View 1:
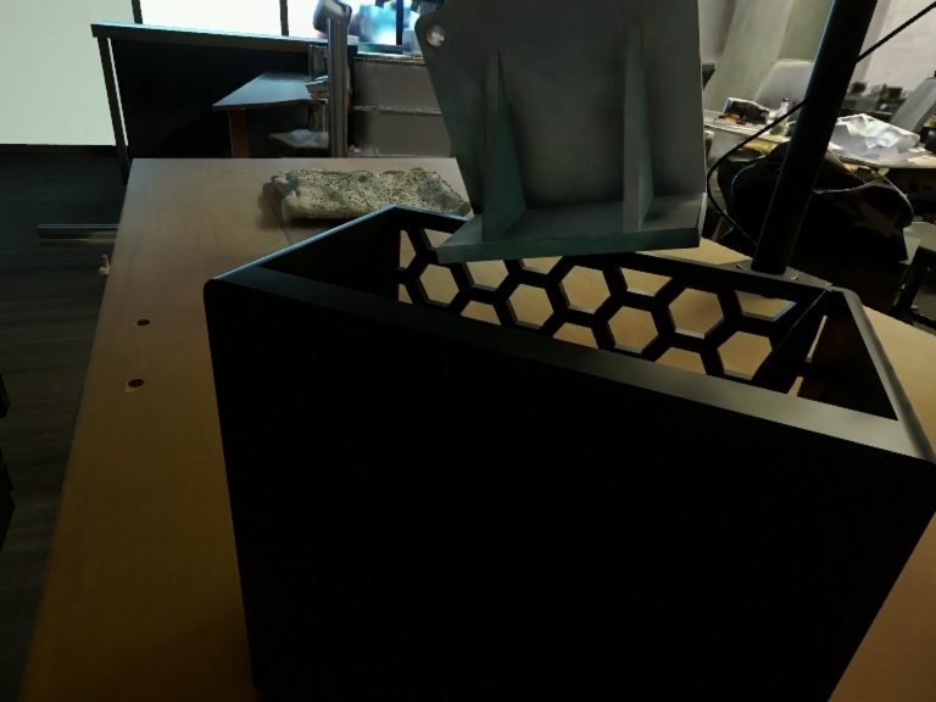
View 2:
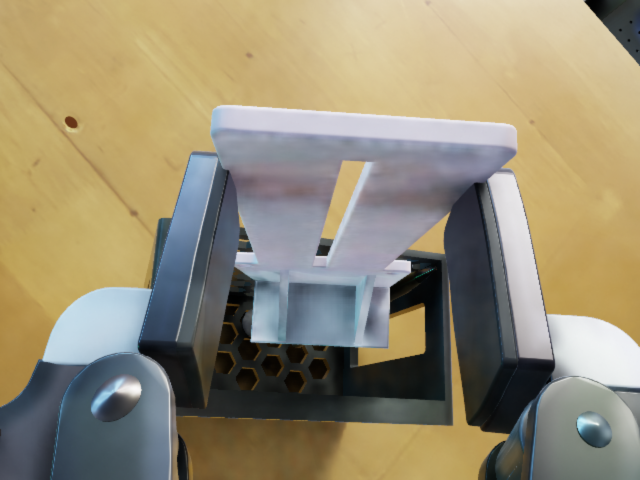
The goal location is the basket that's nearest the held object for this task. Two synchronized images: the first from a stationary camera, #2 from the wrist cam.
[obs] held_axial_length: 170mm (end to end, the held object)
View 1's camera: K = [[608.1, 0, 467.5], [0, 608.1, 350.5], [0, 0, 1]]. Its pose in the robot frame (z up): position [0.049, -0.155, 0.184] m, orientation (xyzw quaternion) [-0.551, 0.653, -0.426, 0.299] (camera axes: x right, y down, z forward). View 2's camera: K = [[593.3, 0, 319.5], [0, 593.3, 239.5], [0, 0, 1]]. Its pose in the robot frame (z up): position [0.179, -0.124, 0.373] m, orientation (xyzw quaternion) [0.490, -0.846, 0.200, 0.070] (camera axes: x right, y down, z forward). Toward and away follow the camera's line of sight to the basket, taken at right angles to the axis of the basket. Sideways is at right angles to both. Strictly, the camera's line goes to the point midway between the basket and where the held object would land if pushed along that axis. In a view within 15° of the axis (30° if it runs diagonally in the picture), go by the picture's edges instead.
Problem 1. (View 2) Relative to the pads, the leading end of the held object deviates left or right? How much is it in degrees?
1 degree left
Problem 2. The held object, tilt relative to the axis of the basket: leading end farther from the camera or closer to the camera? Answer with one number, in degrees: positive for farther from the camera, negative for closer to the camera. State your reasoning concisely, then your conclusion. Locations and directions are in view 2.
If it were straight, the held object would be seen about 21° from end-on
It's seen about 6° from end-on
Its back end leans 21 - 6 = 15° closer to the camera, so its leading end points farther from the camera
So: 15
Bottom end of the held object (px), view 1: [573, 234]
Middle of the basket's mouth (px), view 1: [565, 280]
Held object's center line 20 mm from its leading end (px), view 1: [561, 143]
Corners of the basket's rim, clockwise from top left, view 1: [254, 266], [394, 207], [843, 291], [900, 422]
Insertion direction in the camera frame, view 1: [-0.08, 0.89, 0.46]
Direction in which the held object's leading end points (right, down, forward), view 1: [0.20, 0.87, 0.44]
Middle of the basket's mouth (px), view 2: [313, 316]
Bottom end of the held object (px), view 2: [321, 310]
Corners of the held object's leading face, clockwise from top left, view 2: [255, 272], [388, 279], [387, 348], [251, 342]
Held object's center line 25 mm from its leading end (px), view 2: [325, 304]
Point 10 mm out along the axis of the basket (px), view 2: [321, 312]
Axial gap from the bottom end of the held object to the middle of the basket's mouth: 10.5 mm
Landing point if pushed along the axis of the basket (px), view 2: [313, 314]
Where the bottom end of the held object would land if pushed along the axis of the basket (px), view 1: [566, 278]
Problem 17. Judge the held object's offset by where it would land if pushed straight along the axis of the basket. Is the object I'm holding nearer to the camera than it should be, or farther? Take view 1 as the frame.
It's farther than it should be.
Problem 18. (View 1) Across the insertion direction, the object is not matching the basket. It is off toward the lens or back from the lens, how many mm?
Back from the lens, 0.9 mm.
